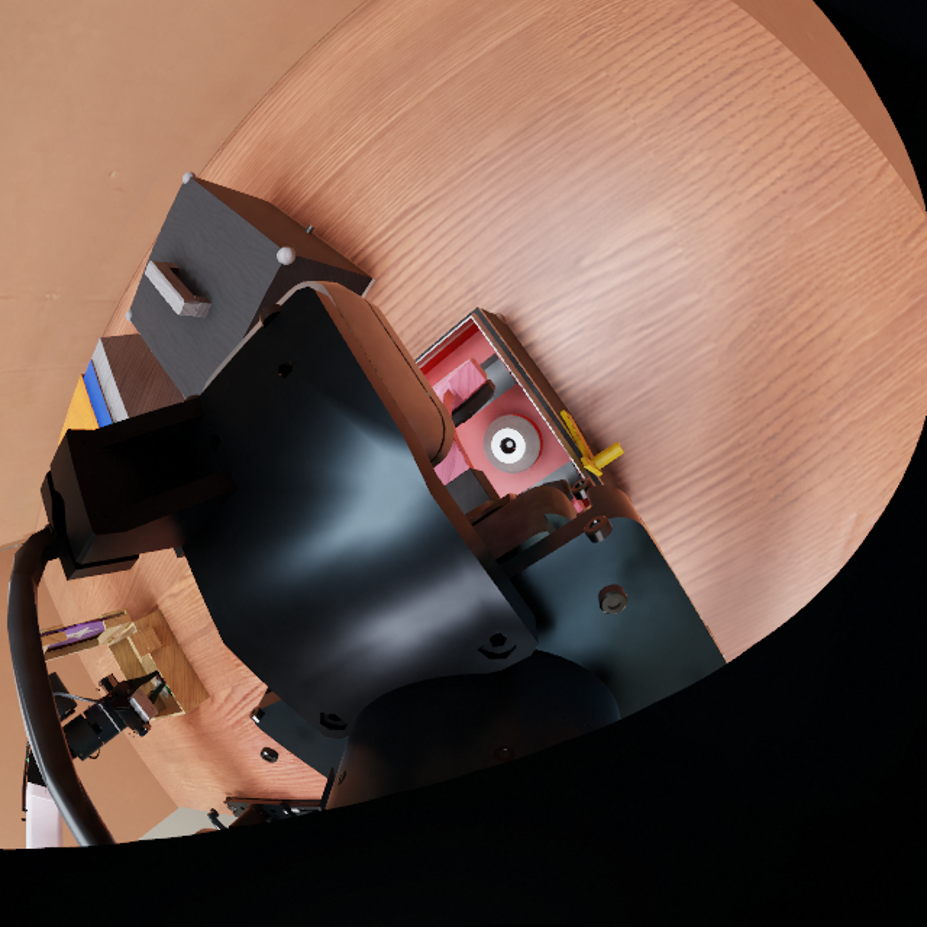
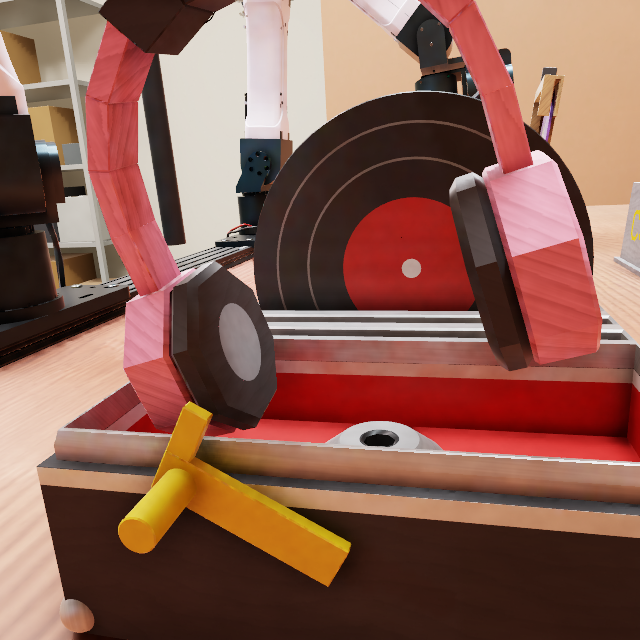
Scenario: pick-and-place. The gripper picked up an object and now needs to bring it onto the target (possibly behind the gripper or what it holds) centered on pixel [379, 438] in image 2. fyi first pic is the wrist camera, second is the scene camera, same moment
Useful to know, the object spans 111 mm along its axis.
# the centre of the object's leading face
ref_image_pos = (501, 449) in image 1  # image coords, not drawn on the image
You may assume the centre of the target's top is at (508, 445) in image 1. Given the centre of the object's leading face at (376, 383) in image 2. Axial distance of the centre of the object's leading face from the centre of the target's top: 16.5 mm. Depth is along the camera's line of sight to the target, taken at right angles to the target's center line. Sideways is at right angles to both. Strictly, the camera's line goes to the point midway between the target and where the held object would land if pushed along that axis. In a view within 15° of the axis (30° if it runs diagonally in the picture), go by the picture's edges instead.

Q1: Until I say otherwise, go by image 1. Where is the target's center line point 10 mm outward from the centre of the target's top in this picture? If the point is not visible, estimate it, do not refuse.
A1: (503, 448)
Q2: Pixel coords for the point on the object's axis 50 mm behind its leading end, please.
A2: (498, 479)
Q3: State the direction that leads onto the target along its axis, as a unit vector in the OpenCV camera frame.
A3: [0.37, -0.17, 0.91]
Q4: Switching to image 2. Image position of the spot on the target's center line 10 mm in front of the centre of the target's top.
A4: (378, 405)
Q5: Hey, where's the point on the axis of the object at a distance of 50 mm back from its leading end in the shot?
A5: (309, 208)
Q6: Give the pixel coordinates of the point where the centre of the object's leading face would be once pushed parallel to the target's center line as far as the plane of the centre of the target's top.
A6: (378, 439)
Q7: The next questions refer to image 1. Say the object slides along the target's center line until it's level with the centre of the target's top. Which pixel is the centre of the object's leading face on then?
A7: (508, 445)
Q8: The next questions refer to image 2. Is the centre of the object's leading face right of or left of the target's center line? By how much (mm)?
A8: 0 mm
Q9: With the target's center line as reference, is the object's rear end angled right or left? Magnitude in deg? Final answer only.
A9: Left, 17°
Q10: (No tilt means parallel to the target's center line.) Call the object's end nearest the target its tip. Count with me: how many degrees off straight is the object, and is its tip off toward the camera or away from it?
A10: 5 degrees, away from the camera.
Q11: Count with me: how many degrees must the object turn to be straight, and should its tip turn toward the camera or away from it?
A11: 5 degrees, toward the camera.
